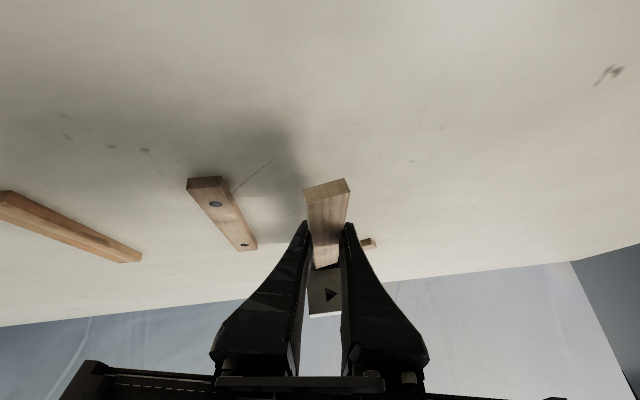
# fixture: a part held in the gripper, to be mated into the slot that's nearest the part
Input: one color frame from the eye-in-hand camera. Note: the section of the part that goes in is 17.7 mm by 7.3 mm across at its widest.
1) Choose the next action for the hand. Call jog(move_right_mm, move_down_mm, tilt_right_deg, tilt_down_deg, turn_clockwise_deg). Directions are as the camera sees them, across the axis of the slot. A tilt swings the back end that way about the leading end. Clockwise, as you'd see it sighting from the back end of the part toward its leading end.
jog(0.4, -0.1, 1, 0, 11)

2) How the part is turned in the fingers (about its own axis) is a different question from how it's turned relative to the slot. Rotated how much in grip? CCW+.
+22°

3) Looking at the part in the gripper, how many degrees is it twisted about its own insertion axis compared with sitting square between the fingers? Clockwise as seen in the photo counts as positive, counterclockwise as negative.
-22°

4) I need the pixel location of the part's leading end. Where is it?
(325, 261)

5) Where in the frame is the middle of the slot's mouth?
(325, 261)

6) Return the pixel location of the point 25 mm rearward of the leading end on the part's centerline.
(325, 252)

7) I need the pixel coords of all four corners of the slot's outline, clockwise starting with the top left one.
(312, 256), (337, 253), (339, 266), (313, 269)

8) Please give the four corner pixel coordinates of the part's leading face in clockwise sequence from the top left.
(313, 260), (334, 253), (337, 262), (315, 269)

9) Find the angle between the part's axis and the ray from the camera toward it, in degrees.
14

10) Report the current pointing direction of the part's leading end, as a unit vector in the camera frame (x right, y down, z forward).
[0.01, 0.47, 0.88]

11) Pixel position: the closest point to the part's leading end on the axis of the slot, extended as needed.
(325, 261)

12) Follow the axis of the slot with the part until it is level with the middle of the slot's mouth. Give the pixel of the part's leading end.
(325, 261)
